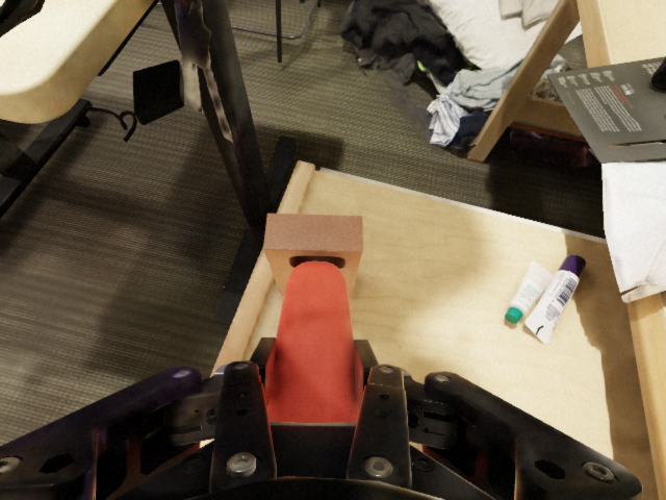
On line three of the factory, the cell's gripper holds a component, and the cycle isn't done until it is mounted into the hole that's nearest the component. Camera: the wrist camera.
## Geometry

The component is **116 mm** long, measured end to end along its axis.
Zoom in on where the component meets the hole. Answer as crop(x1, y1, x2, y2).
crop(200, 180, 500, 480)
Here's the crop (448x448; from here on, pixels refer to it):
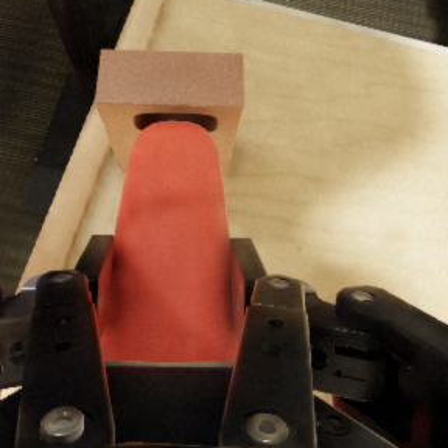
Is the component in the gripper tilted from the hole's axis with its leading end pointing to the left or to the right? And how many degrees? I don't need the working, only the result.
0°
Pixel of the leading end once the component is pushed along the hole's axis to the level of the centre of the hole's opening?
(176, 114)
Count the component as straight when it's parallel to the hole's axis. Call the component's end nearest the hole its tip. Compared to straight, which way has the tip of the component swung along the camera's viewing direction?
Away from the camera
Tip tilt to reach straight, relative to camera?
13° toward the camera.
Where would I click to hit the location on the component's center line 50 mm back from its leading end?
(171, 251)
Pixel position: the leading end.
(175, 129)
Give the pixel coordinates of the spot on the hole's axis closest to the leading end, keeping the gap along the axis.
(175, 137)
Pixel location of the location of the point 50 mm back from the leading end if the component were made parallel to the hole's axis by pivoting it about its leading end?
(170, 259)
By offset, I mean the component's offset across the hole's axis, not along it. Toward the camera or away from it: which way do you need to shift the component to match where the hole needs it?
Away
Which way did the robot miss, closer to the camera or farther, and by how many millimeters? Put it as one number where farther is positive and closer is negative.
-9.5 mm
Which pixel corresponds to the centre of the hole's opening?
(175, 123)
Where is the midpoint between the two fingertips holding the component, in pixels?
(172, 264)
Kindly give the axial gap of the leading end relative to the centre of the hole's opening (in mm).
6.4 mm
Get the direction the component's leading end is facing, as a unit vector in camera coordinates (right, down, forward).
[0.00, -0.79, 0.61]
